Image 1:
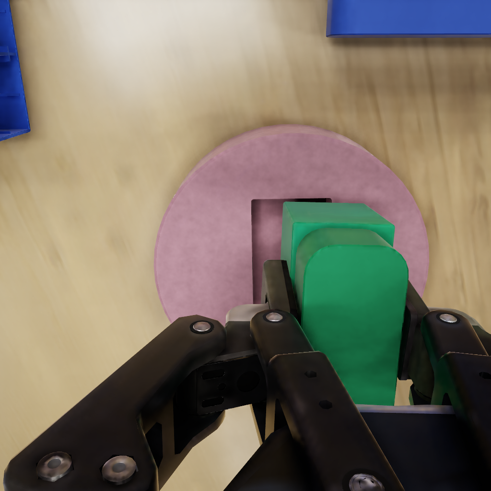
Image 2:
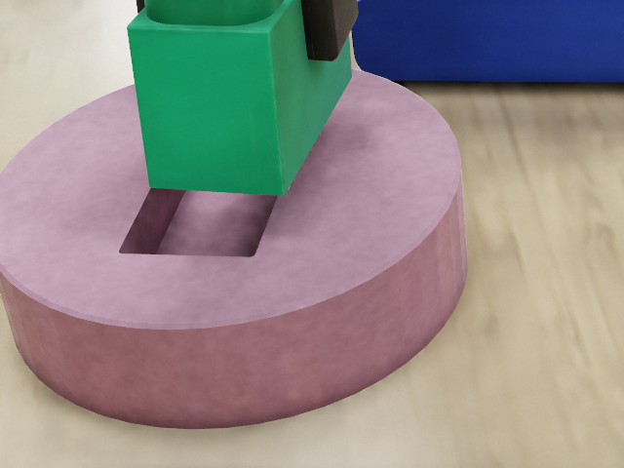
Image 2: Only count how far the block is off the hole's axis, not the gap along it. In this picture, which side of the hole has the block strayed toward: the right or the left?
It has strayed toward the right.
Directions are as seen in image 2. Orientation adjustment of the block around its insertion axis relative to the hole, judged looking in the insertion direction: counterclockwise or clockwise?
counterclockwise
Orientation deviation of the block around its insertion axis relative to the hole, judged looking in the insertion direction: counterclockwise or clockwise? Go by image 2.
clockwise
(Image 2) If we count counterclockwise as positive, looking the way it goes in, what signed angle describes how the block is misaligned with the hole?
-3°
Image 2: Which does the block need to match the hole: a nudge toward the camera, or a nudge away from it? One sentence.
It needs a nudge away from the camera.
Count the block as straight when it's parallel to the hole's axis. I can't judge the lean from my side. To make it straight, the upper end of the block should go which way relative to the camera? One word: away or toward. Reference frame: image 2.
toward
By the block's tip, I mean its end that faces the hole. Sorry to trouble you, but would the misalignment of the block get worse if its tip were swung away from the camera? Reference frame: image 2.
No
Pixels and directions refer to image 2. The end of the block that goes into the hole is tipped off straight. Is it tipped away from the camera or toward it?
toward
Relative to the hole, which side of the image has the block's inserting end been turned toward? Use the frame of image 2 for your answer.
Left
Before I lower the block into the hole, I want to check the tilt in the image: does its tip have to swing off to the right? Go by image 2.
Yes
